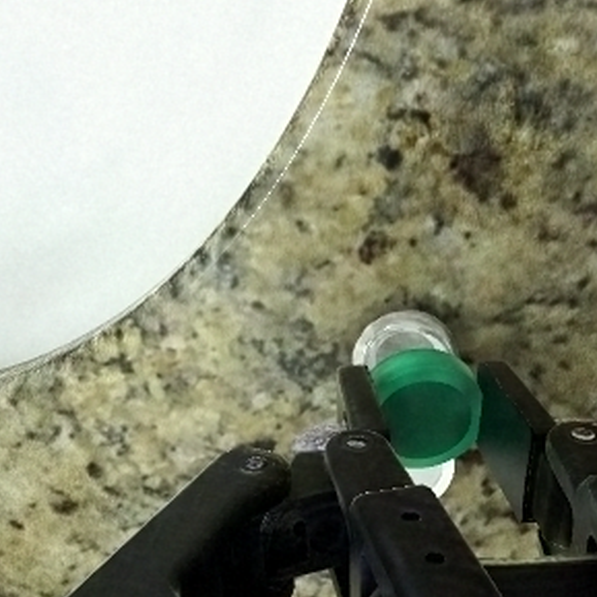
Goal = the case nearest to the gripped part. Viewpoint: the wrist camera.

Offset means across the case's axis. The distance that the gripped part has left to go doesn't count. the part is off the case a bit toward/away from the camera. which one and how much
toward, 5 mm

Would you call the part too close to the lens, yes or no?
Yes

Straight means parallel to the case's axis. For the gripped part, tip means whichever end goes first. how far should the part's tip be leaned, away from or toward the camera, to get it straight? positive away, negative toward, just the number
+8°

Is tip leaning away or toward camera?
toward
